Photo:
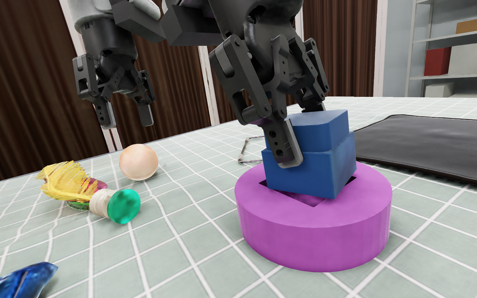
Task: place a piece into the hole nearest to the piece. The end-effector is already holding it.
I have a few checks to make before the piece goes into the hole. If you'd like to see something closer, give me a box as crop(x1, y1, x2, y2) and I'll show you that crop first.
crop(200, 60, 380, 240)
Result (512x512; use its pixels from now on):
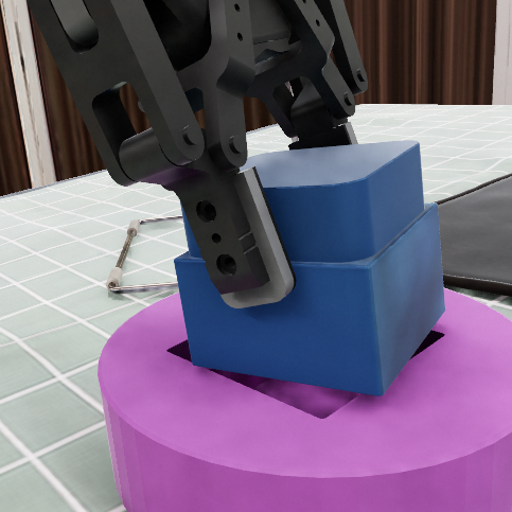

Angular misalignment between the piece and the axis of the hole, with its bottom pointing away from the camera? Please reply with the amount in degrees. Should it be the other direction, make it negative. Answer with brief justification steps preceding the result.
If it were straight, the piece would be seen about 63° from end-on
It's seen about 66° from end-on
Its top leans 66 - 63 = 3° further from the camera, so its bottom points nearer to the camera
So: -3

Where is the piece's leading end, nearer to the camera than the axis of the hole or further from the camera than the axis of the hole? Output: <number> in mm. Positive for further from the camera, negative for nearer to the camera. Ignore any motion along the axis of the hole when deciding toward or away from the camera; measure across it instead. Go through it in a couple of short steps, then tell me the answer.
Bottom at (319, 337), hole at (300, 342)
Gap along the axis ≈ 3.3 mm
Pushed straight in, it lands at (319, 346)
Its miss has a component of 3.8 px nearer to the camera
Scale that way ≈ 1.35 px/mm
Offset = 3.8 / 1.35 = 2.8 mm
So: -2.8

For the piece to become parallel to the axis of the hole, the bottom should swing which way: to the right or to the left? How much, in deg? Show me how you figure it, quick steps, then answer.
Bottom at (319, 337)
50 mm back along its center line: (301, 194)
If it were straight, that would be at (313, 195)
The difference has a component of 12.0 px to the left
At about 3.29 px/mm, that's 12.0 / 3.29 = 3.6 mm
Its top leans asin(3.6 / 50) = 4° that way, so its bottom points to the right
So: 4° left

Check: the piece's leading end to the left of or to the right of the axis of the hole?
right

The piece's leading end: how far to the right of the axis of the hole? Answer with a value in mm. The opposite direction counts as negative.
6.2

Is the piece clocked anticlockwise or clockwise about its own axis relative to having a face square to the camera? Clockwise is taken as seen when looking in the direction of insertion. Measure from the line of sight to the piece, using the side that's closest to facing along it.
clockwise

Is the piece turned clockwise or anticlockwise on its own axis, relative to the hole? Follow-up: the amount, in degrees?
13° anticlockwise

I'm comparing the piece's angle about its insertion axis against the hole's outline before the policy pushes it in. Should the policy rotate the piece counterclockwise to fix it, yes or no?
No.
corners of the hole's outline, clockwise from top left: (164, 350), (285, 290), (446, 334), (323, 420)
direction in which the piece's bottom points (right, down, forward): [0.20, 0.95, 0.25]
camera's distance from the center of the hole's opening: 23.9 cm
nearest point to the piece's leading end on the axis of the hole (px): (300, 334)
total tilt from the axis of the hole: 5°
